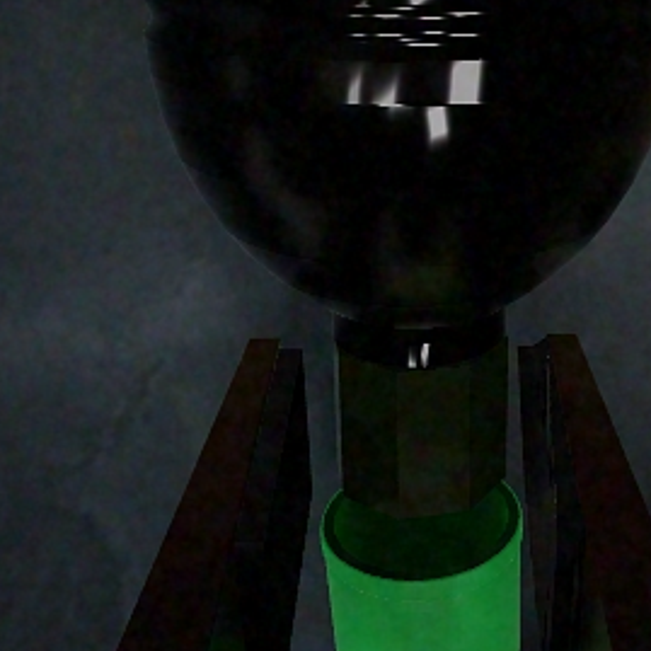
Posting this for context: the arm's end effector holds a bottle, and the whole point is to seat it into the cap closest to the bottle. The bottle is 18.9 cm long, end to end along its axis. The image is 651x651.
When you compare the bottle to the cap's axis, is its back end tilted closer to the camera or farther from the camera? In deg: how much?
Farther, 0.1°
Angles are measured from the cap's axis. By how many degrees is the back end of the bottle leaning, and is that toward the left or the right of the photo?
2.0°, toward the right.
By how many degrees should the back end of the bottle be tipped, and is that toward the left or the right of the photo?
2.0°, toward the left.
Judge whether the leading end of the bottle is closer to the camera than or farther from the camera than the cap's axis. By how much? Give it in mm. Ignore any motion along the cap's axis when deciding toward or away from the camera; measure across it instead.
Closer, 3.4 mm
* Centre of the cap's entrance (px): [421, 514]
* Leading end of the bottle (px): [420, 468]
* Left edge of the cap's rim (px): [333, 521]
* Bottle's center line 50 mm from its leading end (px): [415, 130]
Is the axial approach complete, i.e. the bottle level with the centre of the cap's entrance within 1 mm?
No
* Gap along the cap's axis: 10.2 mm
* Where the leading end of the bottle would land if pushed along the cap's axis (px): [423, 528]
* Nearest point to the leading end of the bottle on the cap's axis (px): [418, 455]
